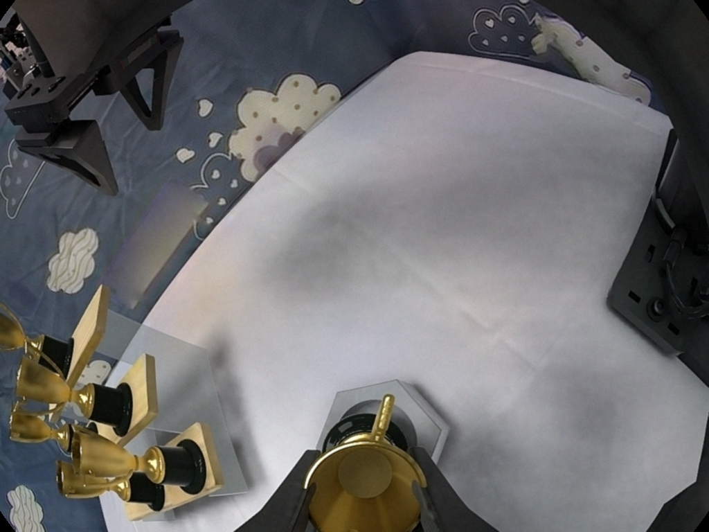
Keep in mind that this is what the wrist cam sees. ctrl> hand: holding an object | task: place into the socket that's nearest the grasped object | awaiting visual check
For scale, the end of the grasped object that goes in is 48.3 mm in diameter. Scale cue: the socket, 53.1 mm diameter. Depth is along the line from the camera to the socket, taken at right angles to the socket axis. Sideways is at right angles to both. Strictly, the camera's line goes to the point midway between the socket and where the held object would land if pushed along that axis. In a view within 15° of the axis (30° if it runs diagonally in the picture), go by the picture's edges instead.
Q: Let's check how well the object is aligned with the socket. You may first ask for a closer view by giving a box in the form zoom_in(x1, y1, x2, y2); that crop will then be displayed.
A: zoom_in(140, 212, 460, 532)
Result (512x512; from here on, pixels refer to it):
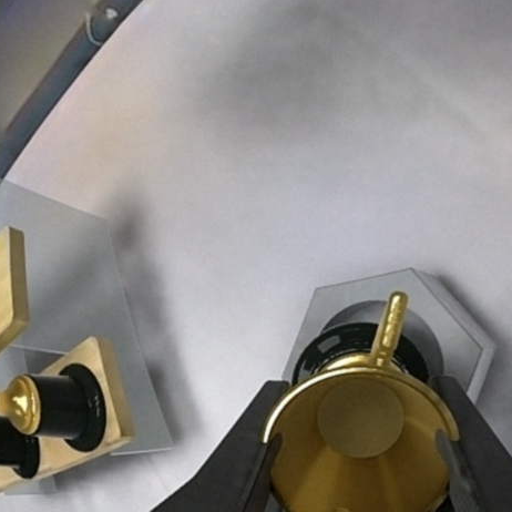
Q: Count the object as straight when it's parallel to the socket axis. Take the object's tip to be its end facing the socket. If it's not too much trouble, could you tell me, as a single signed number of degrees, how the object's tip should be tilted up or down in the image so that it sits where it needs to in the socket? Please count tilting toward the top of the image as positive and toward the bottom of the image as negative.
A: -6°
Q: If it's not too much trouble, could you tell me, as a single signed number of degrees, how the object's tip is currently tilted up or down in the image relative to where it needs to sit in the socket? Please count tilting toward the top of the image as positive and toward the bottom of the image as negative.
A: +6°
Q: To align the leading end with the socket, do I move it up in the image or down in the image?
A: Up
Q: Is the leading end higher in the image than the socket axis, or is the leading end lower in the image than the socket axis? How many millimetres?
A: Lower, 6 mm
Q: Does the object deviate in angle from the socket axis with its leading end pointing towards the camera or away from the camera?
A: Away
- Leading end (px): [360, 387]
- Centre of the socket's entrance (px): [373, 368]
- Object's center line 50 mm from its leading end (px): [360, 411]
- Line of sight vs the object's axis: 7 degrees
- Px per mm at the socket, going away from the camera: 2.5
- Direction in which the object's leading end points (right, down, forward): [0.04, 0.49, 0.87]
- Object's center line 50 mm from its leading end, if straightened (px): [279, 402]
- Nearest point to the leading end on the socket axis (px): [360, 370]
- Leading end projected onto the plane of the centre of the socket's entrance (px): [374, 384]
